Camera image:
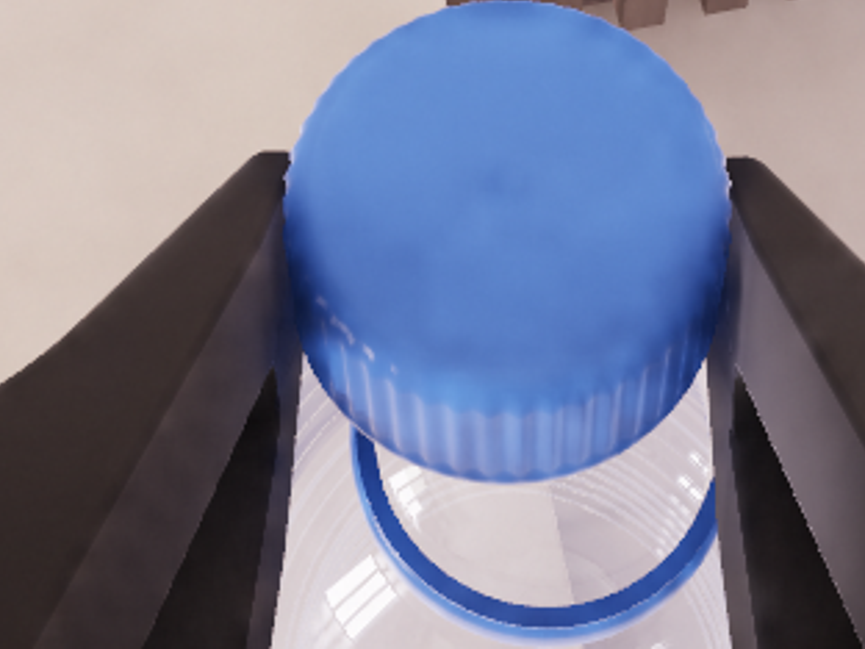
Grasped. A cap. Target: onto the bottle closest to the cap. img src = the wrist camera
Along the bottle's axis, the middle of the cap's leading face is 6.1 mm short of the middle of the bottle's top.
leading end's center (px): (506, 267)
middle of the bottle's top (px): (550, 380)
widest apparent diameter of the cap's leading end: 429 px
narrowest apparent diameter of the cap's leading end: 405 px
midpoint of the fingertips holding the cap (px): (507, 223)
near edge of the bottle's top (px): (539, 577)
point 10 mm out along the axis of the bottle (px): (555, 335)
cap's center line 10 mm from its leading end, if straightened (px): (508, 212)
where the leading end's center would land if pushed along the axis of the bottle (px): (505, 296)

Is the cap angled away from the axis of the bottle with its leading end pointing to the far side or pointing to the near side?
near side

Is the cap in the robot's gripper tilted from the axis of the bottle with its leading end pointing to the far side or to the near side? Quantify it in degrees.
near side, 4°

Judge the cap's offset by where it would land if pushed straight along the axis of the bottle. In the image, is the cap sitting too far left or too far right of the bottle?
Left

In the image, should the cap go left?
No

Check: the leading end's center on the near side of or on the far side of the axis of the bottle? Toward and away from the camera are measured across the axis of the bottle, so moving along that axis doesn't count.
far side

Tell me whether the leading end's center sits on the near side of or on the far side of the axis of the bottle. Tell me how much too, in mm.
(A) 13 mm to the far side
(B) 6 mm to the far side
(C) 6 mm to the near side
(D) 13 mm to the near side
B
